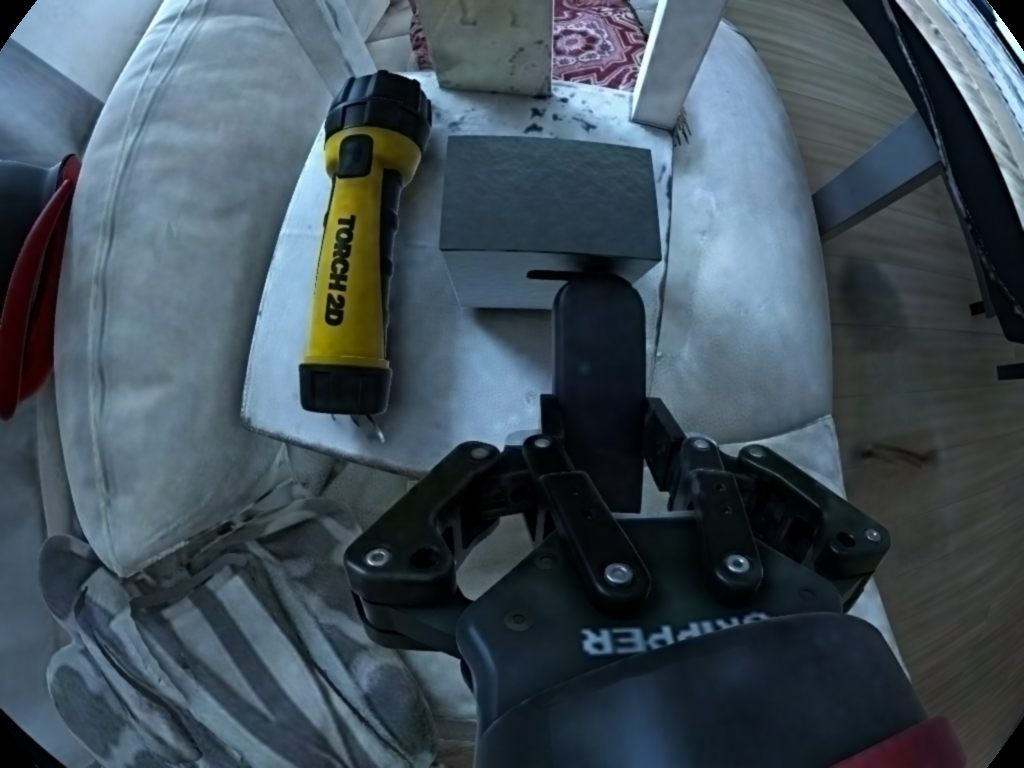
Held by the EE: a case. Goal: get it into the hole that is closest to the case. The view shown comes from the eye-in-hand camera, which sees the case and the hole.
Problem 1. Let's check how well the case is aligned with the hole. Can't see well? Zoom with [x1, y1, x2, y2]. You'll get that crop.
[440, 190, 750, 500]
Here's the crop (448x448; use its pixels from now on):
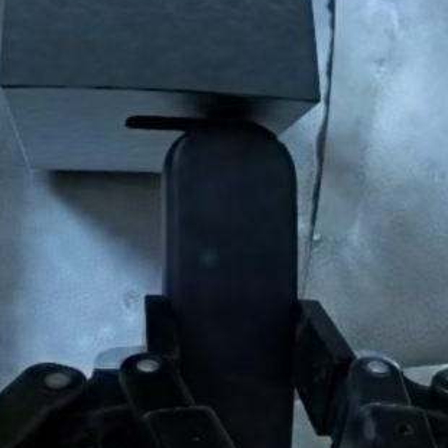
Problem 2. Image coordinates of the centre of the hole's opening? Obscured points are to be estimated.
[191, 124]
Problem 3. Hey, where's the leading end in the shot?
[228, 121]
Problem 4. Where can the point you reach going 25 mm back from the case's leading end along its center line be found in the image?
[229, 208]
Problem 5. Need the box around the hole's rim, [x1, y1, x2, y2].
[123, 114, 261, 134]
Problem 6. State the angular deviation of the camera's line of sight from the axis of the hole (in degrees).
73
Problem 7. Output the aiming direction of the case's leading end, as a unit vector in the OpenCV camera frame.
[0.00, -1.00, -0.02]
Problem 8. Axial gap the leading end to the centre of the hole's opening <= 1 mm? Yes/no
Yes
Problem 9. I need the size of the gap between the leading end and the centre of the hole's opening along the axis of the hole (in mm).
0.7
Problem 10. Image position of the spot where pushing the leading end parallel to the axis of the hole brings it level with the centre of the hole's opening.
[228, 118]
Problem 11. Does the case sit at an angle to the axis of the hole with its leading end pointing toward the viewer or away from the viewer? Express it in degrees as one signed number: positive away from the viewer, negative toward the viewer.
-3
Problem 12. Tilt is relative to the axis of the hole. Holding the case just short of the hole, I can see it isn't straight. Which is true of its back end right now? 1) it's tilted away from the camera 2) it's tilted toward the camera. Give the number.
1
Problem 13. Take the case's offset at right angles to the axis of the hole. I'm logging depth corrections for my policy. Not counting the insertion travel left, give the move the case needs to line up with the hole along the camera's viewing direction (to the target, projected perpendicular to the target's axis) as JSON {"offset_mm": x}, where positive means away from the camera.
{"offset_mm": 5.6}
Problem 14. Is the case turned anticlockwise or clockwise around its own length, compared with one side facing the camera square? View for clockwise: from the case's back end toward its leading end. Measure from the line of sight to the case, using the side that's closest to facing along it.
Clockwise
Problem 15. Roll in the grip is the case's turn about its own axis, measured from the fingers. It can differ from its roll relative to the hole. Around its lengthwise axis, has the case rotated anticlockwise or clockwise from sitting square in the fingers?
Clockwise
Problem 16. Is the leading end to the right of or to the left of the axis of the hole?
Right
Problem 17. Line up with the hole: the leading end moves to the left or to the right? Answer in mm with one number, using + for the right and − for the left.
-10.7
